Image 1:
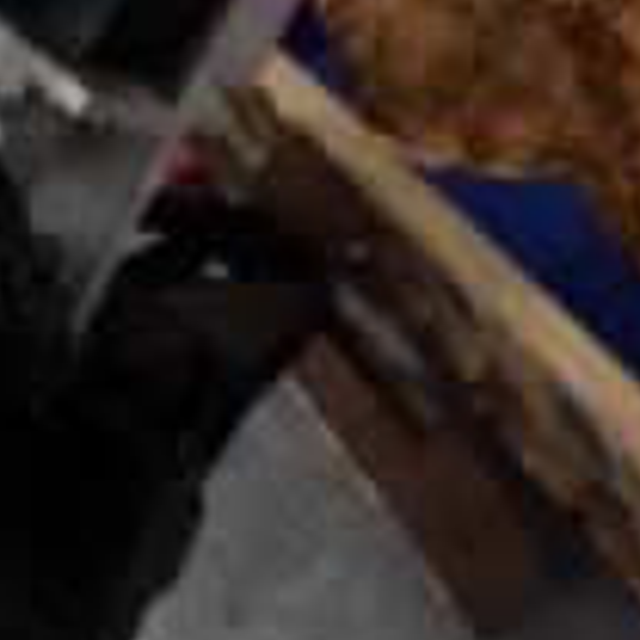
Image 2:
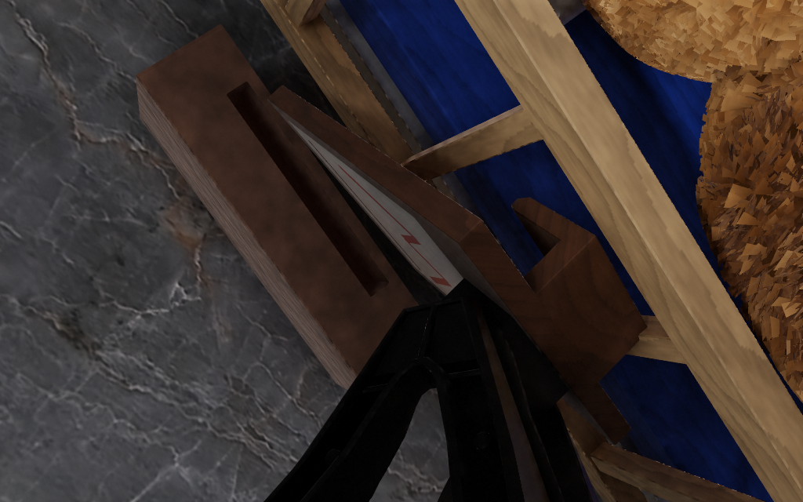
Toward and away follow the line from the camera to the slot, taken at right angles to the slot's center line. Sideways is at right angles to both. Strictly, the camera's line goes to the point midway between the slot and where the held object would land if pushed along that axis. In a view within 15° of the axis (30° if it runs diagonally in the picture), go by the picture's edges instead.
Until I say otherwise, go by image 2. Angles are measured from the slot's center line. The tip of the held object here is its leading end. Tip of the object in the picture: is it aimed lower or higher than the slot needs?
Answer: higher

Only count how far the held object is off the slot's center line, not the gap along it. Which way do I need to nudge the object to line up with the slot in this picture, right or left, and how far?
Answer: Left, 7.0 mm

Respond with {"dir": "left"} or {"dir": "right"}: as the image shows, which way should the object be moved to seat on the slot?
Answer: {"dir": "left"}

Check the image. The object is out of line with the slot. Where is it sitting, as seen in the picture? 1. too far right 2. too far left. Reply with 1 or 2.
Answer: 1

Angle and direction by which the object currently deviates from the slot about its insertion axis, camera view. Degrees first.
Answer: 11° counterclockwise

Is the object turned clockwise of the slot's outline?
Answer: No.

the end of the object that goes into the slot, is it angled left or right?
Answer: left

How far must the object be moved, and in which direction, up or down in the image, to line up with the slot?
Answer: 1.7 mm up

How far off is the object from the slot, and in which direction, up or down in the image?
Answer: 1.7 mm down

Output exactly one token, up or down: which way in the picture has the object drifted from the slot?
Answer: down
